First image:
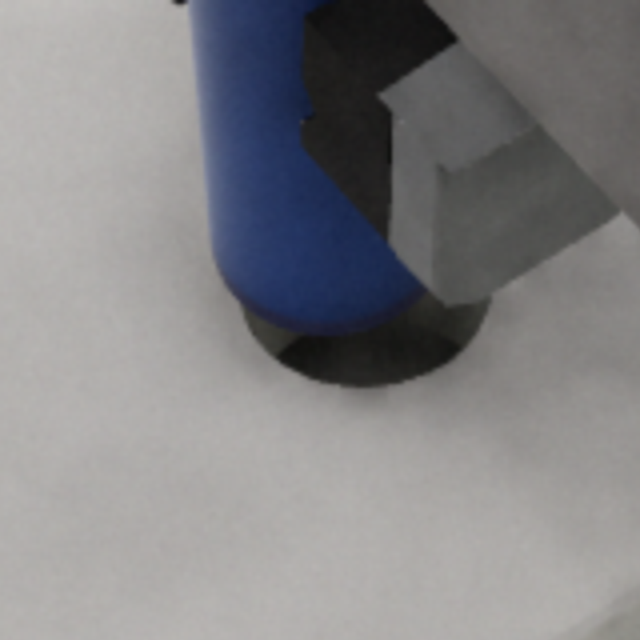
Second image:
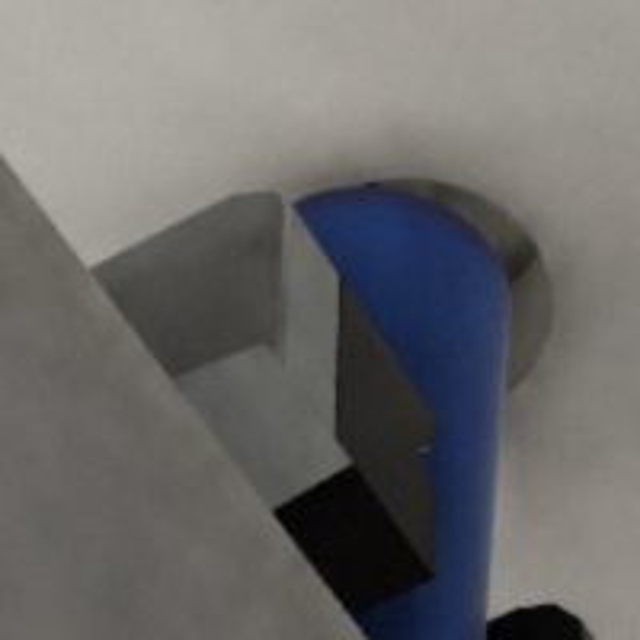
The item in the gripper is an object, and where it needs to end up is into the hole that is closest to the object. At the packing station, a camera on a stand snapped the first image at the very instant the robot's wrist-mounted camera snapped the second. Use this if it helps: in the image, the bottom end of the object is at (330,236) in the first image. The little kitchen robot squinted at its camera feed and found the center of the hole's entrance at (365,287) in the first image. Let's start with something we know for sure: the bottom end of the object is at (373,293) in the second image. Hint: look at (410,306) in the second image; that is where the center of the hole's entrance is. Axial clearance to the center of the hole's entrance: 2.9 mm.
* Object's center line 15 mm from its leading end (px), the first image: (320,117)
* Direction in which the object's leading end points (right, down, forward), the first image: [0.01, 0.47, 0.88]
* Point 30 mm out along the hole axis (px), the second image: (382,591)
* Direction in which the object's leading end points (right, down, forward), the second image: [0.05, -0.64, 0.77]
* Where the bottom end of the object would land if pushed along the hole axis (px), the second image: (376,269)
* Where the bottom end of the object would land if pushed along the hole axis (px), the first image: (331,263)

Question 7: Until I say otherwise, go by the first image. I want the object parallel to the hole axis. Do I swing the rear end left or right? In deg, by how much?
1 degree right

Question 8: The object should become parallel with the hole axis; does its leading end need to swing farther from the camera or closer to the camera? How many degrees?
8 degrees closer

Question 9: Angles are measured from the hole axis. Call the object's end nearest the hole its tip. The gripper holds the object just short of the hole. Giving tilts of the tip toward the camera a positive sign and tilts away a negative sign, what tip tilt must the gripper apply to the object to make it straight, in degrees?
+8°

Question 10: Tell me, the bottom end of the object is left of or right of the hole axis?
Left

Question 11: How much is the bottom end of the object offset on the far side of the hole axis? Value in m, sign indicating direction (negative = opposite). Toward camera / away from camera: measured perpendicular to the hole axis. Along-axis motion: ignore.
0.0023

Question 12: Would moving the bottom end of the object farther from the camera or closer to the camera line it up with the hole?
Closer
